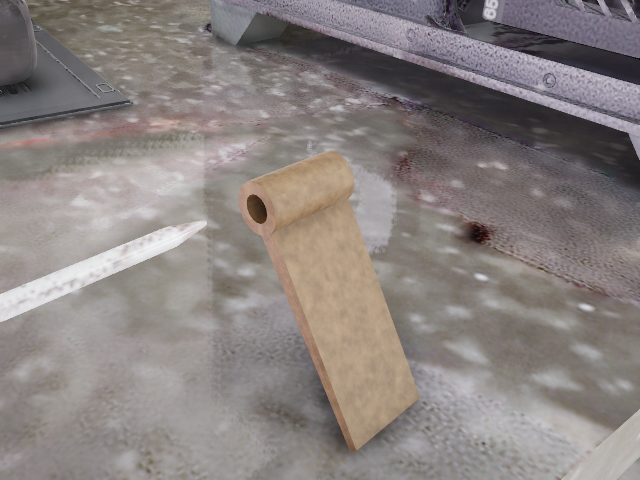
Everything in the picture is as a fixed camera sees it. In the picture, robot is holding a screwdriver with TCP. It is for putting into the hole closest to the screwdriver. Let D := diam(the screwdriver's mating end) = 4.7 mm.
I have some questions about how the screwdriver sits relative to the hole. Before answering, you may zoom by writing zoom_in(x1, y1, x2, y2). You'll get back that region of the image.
zoom_in(20, 90, 290, 360)
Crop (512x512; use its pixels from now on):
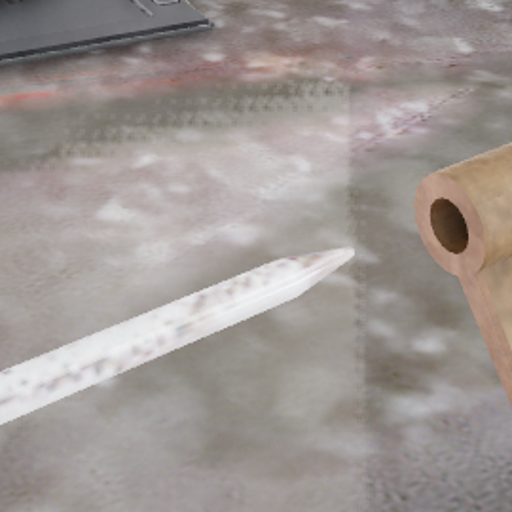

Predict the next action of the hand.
Move the screwdriver 2 mm down in the image and 3 mm closer to the camera. Then guide it straight in.

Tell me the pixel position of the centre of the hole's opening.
[448, 226]

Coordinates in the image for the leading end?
[351, 251]

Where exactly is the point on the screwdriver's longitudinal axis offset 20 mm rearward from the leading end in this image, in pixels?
[200, 313]

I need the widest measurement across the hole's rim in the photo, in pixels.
60

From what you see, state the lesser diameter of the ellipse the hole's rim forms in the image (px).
33

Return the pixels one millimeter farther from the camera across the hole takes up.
4.6

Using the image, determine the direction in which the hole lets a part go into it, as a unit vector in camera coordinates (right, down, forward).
[0.70, -0.35, 0.62]

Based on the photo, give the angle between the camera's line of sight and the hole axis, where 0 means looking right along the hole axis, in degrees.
56

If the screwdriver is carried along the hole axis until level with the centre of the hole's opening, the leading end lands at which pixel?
[431, 218]

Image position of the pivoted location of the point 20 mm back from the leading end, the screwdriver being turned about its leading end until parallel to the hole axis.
[202, 313]
